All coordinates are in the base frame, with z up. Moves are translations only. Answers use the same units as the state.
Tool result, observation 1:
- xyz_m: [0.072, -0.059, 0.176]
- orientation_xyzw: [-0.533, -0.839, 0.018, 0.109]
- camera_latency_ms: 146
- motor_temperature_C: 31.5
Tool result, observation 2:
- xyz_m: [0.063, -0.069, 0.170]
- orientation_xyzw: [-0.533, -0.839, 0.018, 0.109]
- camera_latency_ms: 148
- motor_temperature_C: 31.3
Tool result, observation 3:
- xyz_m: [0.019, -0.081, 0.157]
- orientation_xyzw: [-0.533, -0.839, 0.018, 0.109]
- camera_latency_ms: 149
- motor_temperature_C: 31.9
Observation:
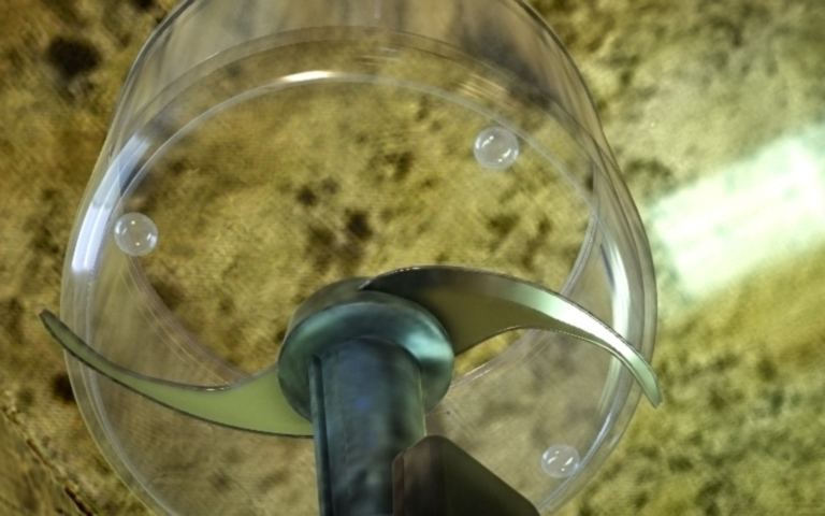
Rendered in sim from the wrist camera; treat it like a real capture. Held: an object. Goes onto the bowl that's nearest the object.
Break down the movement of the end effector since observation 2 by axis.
[-0.044, -0.012, -0.013]
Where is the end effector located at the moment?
[0.019, -0.081, 0.157]
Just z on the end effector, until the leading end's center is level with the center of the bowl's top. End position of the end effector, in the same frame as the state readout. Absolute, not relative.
[0.019, -0.081, 0.151]
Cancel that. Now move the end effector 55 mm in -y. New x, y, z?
[0.019, -0.136, 0.157]
